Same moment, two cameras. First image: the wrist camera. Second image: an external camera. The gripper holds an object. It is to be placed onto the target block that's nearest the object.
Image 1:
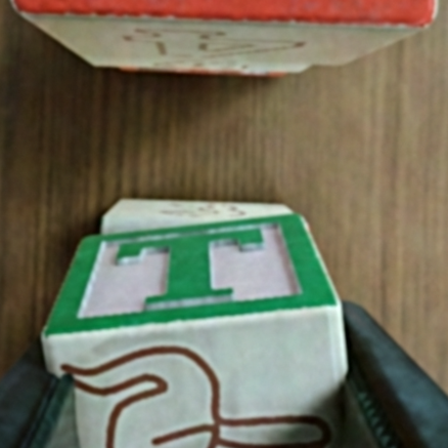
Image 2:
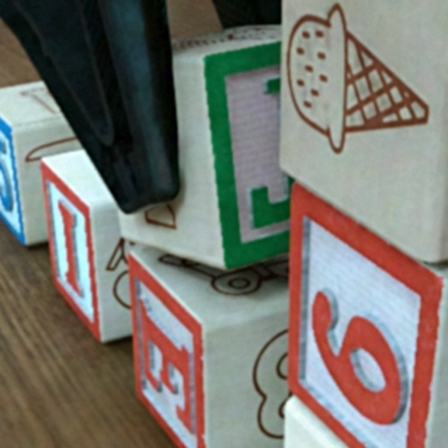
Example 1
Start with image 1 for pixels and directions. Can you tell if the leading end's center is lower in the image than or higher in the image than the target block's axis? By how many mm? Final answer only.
higher, 1 mm
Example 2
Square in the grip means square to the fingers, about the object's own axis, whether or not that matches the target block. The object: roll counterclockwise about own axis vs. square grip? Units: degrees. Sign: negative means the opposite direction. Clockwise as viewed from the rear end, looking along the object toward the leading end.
+6
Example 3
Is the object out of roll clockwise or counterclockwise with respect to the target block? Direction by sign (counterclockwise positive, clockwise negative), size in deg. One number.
+9
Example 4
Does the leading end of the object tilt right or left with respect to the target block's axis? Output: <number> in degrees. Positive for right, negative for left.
0
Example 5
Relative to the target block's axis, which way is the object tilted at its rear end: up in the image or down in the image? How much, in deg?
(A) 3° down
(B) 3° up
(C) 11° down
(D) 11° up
C
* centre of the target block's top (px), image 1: (201, 325)
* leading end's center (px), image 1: (203, 328)
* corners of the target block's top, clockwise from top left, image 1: (99, 216), (311, 224), (306, 436), (92, 426)
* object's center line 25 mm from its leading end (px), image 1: (206, 434)
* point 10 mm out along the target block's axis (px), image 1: (203, 343)
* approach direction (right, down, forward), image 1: [0.03, 0.04, 1.00]
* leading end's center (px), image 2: (247, 234)
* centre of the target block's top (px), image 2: (245, 262)
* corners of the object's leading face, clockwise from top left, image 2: (120, 242), (264, 202), (382, 225), (224, 274)
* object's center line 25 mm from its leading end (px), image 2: (231, 71)
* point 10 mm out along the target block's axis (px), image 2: (245, 204)
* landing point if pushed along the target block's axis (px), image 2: (247, 265)
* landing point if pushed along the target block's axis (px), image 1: (203, 319)
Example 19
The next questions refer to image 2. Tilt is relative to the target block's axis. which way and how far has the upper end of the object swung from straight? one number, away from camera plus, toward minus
+10°
